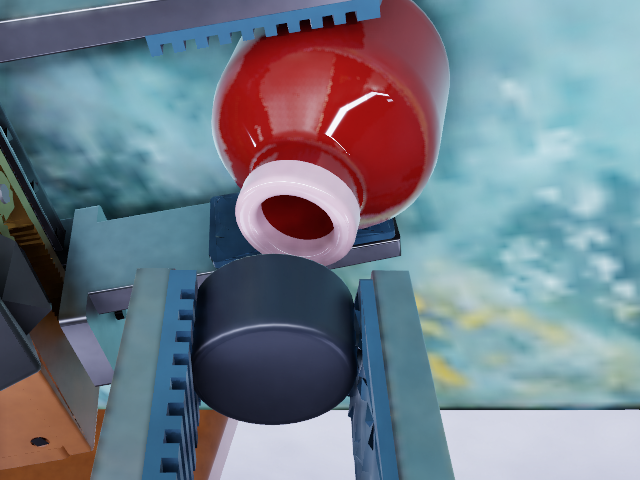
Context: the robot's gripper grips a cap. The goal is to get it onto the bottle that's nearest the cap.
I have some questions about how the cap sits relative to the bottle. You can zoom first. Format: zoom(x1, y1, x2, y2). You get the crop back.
zoom(70, 130, 420, 480)
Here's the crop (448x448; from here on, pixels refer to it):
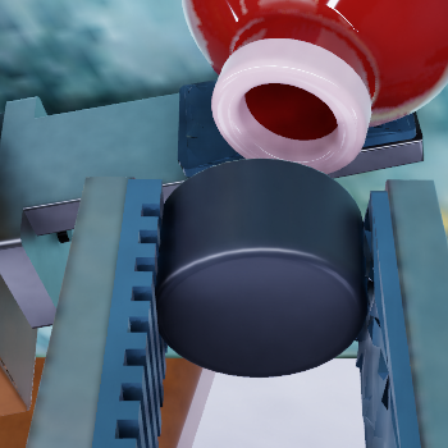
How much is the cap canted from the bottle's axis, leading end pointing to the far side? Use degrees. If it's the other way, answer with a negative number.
7
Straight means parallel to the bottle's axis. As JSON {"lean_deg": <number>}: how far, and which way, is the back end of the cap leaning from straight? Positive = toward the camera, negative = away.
{"lean_deg": 7}
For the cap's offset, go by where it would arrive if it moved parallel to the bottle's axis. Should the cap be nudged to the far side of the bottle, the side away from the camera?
No
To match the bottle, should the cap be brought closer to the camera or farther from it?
Closer
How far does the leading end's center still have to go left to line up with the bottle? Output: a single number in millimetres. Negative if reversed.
1.2
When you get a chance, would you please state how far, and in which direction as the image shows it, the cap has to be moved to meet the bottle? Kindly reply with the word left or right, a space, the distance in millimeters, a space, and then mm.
left 1.2 mm
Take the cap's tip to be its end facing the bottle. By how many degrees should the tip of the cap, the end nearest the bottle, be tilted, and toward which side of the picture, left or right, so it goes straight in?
13° to the right
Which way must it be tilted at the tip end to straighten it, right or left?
right
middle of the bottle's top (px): (285, 125)
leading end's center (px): (261, 230)
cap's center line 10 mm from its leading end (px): (260, 293)
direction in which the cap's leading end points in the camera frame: [-0.04, -0.68, 0.73]
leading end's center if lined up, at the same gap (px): (254, 221)
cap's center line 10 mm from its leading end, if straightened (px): (240, 295)
